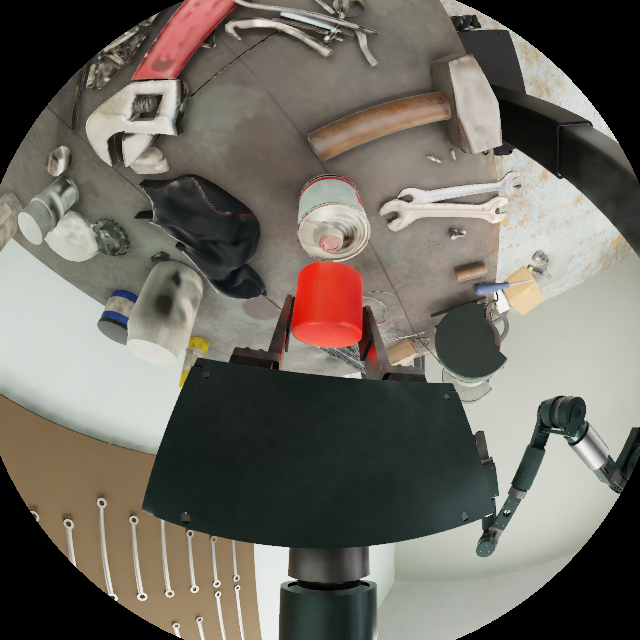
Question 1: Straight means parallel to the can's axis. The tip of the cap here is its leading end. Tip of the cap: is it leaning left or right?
Right.
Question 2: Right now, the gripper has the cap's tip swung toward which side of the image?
Right
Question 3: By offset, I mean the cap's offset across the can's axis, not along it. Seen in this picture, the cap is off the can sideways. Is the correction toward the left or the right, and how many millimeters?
Toward the right, 3.4 mm
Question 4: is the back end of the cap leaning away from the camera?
yes
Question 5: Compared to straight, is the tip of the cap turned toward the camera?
Yes
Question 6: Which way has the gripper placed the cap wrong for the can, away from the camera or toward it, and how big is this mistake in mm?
Away from the camera, 14.5 mm.
